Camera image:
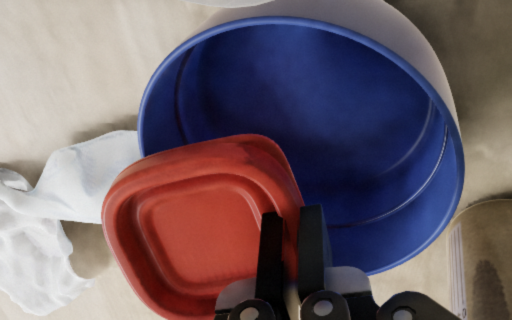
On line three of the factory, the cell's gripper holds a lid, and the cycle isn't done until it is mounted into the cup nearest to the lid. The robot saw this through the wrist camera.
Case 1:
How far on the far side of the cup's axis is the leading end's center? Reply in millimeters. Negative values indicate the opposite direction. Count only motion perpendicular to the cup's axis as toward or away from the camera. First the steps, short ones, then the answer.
Leading end at (214, 228), cup at (288, 173)
Gap along the axis ≈ 11.5 mm
Pushed straight in, it lands at (224, 205)
Its miss has a component of 53.2 px away from the camera
Scale that way ≈ 2.08 px/mm
Offset = 53.2 / 2.08 = 25.6 mm
Answer: +25.6

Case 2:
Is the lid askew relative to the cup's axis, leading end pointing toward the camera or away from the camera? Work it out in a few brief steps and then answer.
If it were straight, the lid would be seen about 50° from end-on
It's seen about 37° from end-on
Its rear end leans 50 - 37 = 13° toward the camera, so its leading end points away from the camera
Answer: away

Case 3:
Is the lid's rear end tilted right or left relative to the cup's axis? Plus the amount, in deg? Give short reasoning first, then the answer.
Leading end at (214, 228)
10 mm back along its center line: (209, 245)
If it were straight, that would be at (205, 249)
The difference has a component of 2.7 px right
At about 3.04 px/mm, that's 2.7 / 3.04 = 0.9 mm
Its rear end leans asin(0.9 / 10) = 5° that way, so its leading end points left
Answer: right, 5°
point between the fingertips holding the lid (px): (298, 231)
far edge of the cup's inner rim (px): (248, 263)
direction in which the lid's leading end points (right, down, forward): [0.11, -0.46, 0.88]
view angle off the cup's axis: 41°
